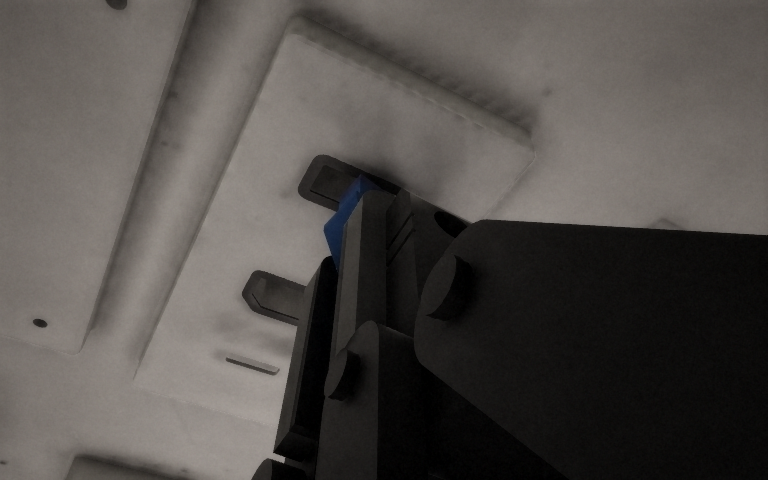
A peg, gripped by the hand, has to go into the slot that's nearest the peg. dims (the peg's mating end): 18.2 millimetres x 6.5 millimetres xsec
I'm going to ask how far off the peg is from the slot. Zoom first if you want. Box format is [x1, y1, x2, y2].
[270, 60, 500, 290]
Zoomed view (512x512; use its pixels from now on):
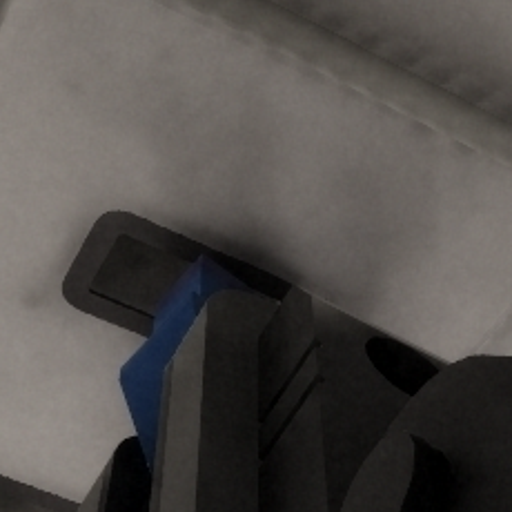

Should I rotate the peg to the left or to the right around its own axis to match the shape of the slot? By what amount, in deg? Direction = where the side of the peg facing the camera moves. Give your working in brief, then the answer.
Across its leading end, its midline runs from [178, 278] to [337, 392]
Matched to the slot, that would run from [167, 294] to [349, 378]
So it's rolled about 11° to the right
Answer: 11° left

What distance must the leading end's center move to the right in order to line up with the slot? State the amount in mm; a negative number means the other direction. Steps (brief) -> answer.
Leading end at [260, 336], slot at [201, 304]
Gap along the axis ≈ 3.9 mm
Pushed straight in, it lands at [260, 308]
Its miss has a component of 59.4 px to the right
Scale that way ≈ 11.17 px/mm
Offset = 59.4 / 11.17 = 5.3 mm
Answer: -5.3

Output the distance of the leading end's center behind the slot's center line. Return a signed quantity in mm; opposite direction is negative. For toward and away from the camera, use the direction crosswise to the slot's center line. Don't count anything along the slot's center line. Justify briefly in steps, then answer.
Leading end at [260, 336], slot at [201, 304]
Gap along the axis ≈ 3.9 mm
Pushed straight in, it lands at [260, 308]
Its miss has a component of 2.2 px away from the viewer
Scale that way ≈ 8.73 px/mm
Offset = 2.2 / 8.73 = 0.3 mm
Answer: 0.3

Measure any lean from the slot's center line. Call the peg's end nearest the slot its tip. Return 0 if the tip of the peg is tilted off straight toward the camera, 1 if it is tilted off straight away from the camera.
1

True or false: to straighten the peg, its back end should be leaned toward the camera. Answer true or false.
false
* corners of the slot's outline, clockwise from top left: [120, 231], [316, 316], [276, 370], [85, 291]
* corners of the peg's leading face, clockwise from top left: [202, 252], [361, 368], [314, 414], [155, 304]
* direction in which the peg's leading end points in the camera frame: [0.00, -0.56, 0.83]
